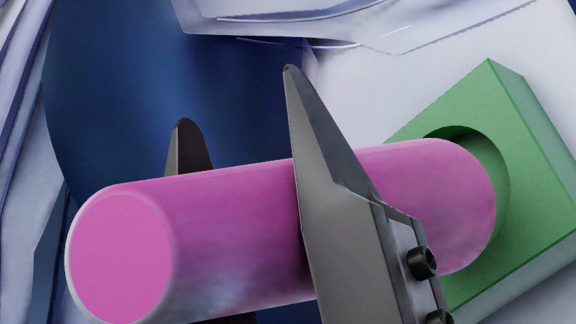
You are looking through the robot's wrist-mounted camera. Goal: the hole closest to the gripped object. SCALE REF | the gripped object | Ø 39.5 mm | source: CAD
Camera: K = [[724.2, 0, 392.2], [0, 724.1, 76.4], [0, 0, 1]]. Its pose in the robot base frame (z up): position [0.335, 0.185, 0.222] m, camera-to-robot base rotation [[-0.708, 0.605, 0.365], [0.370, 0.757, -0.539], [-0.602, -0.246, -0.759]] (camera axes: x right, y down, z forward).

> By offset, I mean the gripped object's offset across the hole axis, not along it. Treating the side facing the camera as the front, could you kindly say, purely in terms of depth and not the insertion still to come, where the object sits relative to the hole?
In front of it
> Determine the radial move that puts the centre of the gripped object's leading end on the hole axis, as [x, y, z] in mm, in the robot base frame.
[2.5, -9.3, 0.0]
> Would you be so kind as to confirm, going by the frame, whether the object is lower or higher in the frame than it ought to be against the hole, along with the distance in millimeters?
Lower, 5.2 mm
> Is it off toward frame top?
No
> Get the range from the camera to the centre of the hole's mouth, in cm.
23.6 cm
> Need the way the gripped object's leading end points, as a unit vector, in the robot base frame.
[0.15, -0.28, -0.95]
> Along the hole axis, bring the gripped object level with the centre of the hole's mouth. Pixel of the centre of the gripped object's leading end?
x=467, y=213
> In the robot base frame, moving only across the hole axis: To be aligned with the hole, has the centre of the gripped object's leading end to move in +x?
yes
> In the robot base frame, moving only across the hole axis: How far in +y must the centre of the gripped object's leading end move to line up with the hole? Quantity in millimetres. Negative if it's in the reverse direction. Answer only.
-9.3
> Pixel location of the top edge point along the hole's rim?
x=462, y=125
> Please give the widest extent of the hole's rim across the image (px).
138
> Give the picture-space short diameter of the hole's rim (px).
114
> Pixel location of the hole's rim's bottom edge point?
x=435, y=261
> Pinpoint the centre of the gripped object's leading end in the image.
x=429, y=206
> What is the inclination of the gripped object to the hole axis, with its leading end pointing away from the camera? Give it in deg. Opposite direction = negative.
18
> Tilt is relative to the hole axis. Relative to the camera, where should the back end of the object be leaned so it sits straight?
Away from the camera
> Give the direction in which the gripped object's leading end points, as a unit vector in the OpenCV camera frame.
[0.36, 0.11, 0.93]
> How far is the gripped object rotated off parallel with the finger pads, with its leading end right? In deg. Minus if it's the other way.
0
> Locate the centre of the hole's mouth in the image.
x=449, y=192
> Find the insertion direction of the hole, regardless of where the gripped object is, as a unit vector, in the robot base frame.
[0.00, 0.00, -1.00]
